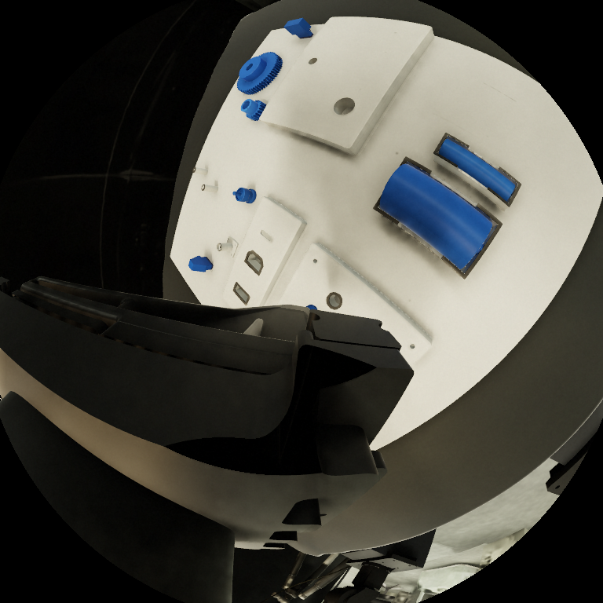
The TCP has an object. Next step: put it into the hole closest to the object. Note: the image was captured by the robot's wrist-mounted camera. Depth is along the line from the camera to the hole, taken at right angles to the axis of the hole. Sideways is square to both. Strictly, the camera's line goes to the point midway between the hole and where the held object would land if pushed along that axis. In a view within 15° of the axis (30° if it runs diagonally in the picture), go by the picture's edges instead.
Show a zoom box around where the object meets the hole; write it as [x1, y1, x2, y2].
[270, 250, 370, 350]
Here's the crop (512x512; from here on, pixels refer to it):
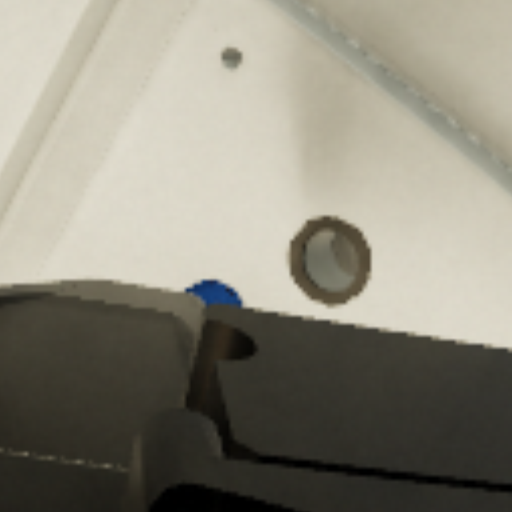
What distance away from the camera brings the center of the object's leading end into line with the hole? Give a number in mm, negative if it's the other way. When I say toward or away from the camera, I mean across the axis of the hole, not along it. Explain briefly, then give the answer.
Leading end at [213, 311], hole at [329, 261]
Gap along the axis ≈ 26.4 mm
Pushed straight in, it lands at [312, 270]
Its miss has a component of 18.6 px farther from the camera
Scale that way ≈ 6.29 px/mm
Offset = 18.6 / 6.29 = 3.0 mm
Answer: -3.0
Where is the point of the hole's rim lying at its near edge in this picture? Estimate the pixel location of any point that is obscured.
[355, 250]
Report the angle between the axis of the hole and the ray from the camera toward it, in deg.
28°
